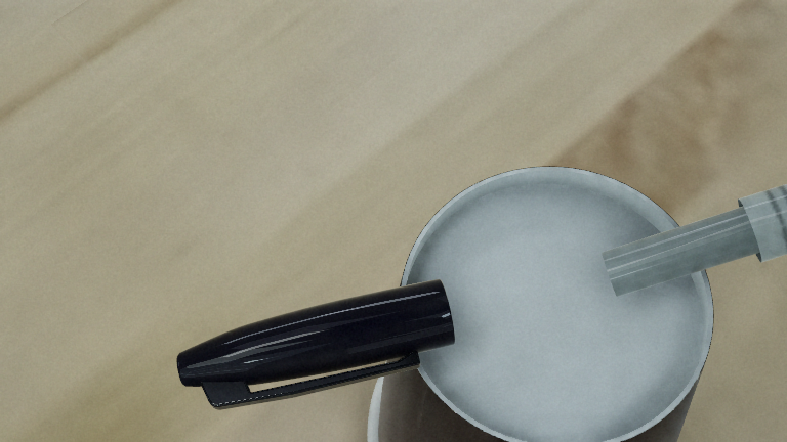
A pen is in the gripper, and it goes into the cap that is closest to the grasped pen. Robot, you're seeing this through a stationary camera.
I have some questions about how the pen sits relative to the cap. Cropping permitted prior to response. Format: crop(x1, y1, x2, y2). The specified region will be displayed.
crop(310, 22, 730, 442)
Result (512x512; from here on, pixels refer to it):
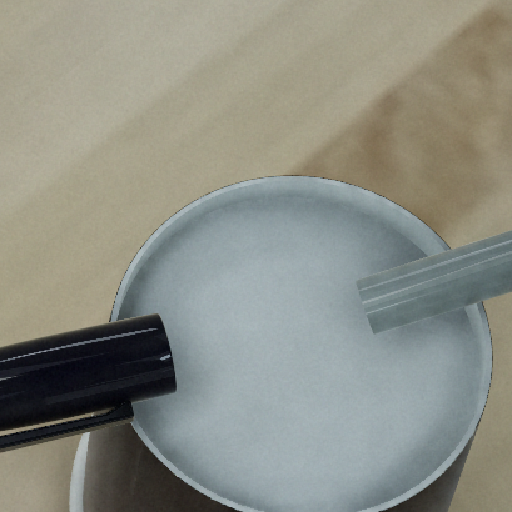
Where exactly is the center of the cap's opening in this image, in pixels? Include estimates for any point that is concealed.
(167, 352)
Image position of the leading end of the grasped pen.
(365, 307)
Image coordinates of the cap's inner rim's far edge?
(164, 353)
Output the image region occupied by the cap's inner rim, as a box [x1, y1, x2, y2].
[159, 319, 175, 385]
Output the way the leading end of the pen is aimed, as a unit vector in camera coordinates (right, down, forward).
[-0.92, 0.32, 0.23]
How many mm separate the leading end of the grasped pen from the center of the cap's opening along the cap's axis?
31.4 mm
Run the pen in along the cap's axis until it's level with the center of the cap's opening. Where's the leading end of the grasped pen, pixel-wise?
(167, 350)
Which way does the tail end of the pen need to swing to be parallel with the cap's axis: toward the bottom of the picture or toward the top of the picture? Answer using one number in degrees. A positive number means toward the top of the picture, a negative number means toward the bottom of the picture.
-5
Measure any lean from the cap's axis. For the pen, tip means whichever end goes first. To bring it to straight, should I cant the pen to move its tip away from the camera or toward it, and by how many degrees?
Tip toward the camera, 17°
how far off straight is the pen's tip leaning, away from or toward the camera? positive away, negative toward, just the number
+17°
